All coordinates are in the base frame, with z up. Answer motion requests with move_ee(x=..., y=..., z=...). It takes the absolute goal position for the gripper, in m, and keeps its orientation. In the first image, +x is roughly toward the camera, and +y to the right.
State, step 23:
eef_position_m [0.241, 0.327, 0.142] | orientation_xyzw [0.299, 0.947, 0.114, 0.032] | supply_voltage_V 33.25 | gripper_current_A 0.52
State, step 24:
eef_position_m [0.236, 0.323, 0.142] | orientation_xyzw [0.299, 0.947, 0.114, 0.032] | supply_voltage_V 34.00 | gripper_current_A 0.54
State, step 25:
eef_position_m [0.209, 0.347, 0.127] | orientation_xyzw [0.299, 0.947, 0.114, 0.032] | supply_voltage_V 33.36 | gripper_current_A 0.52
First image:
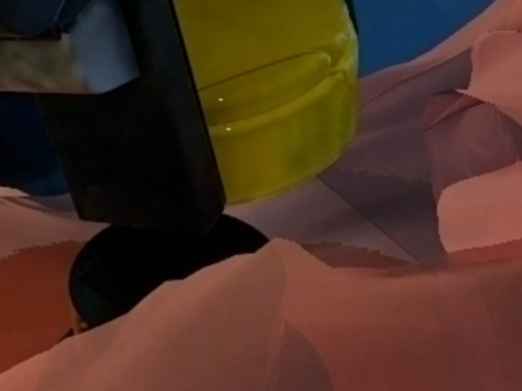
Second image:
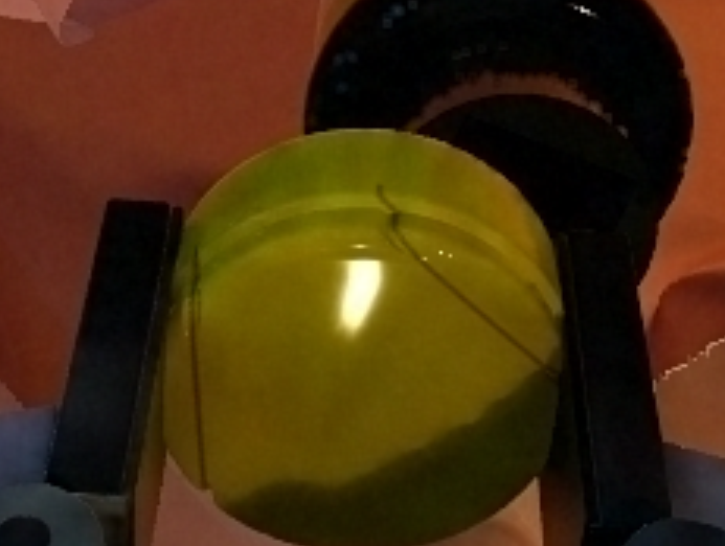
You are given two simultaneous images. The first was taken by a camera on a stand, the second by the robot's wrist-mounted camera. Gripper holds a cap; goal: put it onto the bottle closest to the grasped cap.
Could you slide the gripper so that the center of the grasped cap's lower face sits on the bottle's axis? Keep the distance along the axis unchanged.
move_ee(x=0.223, y=0.338, z=0.127)

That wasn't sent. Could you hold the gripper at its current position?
move_ee(x=0.209, y=0.347, z=0.127)

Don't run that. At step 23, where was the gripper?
[0.241, 0.327, 0.142]
